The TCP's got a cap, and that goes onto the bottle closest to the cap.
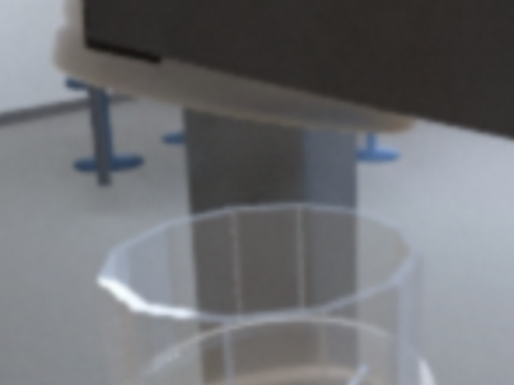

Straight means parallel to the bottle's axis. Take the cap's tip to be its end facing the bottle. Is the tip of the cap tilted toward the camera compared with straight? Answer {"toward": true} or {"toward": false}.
{"toward": true}
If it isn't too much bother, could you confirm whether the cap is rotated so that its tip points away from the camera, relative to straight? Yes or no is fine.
No
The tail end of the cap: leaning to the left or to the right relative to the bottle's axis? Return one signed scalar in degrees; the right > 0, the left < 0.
11.0
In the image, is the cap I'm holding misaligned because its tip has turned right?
No
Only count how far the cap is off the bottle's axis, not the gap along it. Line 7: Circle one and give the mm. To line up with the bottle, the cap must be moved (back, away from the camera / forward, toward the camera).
Forward, toward the camera, 8 mm
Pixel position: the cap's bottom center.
[249, 97]
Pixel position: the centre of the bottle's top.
[271, 250]
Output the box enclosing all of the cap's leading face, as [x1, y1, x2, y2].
[50, 62, 415, 135]
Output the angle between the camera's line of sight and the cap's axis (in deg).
84.2
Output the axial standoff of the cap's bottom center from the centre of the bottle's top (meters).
0.017
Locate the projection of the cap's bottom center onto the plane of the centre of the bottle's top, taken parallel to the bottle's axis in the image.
[255, 227]
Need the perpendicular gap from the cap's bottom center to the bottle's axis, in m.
0.009
